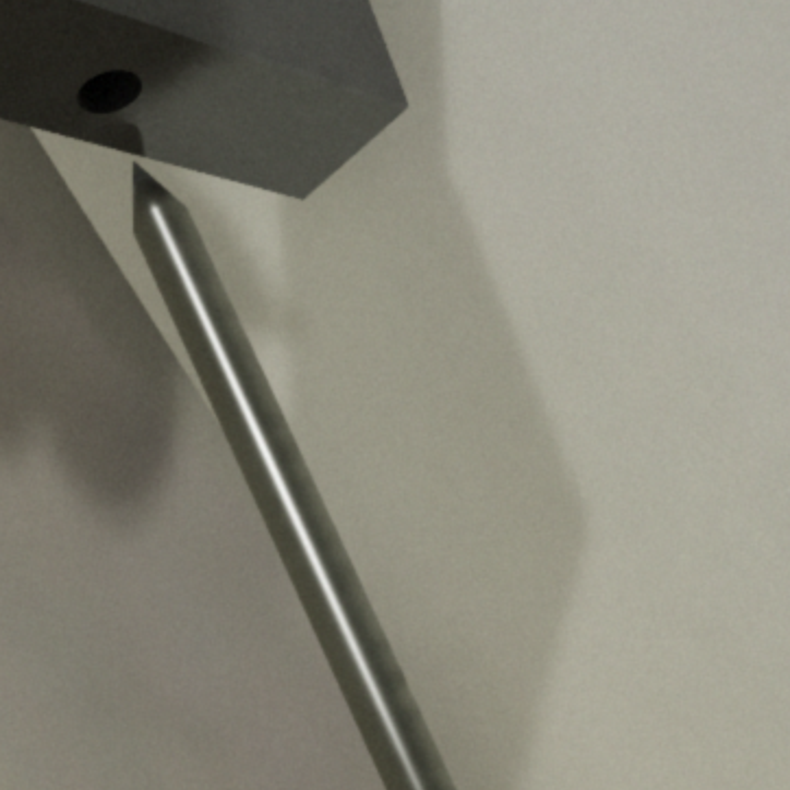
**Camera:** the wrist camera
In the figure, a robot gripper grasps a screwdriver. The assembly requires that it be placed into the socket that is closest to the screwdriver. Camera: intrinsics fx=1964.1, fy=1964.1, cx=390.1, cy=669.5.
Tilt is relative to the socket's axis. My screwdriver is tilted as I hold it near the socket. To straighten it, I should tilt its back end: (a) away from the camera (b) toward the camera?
b
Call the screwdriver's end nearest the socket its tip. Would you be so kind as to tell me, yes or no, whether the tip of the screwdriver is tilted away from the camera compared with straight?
No
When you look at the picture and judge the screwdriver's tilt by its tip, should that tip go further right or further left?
The tip should go further right.
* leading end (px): [132, 159]
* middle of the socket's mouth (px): [109, 92]
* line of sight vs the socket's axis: 55°
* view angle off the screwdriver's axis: 61°
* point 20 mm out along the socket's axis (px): [168, 272]
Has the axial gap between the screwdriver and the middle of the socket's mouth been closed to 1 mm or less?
no
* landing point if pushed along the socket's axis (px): [110, 93]
